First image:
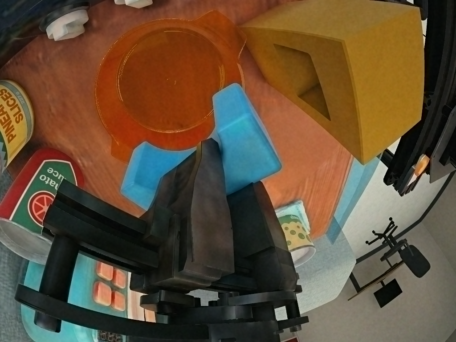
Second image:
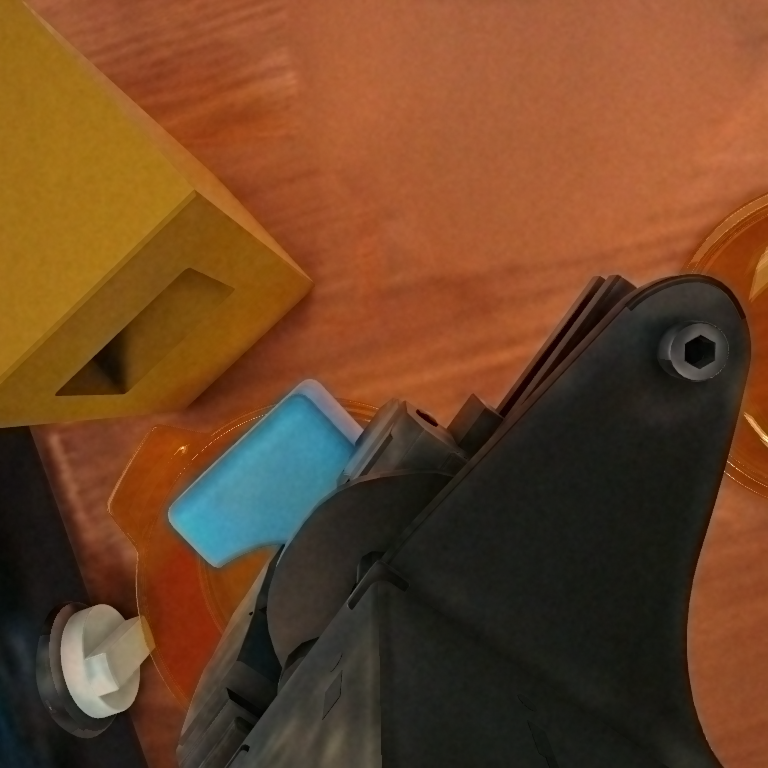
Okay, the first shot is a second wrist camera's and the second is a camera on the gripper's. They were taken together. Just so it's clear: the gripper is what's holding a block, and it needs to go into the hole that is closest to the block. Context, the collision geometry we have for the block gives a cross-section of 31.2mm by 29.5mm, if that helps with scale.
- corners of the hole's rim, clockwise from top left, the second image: (52, 396), (187, 266), (236, 289), (125, 394)
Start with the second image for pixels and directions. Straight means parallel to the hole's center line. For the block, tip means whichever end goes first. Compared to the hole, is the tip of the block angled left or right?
Left.
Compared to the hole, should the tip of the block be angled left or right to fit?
Right.
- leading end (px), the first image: (260, 122)
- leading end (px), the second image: (242, 437)
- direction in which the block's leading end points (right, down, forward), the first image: [0.85, -0.43, -0.30]
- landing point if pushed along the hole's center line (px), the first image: (314, 89)
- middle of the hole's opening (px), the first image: (302, 79)
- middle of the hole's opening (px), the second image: (153, 337)
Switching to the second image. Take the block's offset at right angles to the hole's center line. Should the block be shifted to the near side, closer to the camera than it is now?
No
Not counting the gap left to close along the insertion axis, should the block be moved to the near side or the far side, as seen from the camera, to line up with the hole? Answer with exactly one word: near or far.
far
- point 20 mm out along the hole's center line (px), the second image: (221, 412)
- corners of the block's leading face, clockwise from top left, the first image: (237, 80), (266, 129), (284, 169), (251, 112)
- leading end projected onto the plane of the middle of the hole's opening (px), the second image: (142, 326)
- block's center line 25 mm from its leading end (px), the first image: (209, 150)
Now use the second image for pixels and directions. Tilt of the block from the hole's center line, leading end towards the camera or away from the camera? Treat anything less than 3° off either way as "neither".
towards
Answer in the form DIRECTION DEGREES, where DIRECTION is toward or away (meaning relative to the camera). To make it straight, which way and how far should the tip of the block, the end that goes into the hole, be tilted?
away 8
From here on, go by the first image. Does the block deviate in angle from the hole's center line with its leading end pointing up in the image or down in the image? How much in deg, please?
4° down
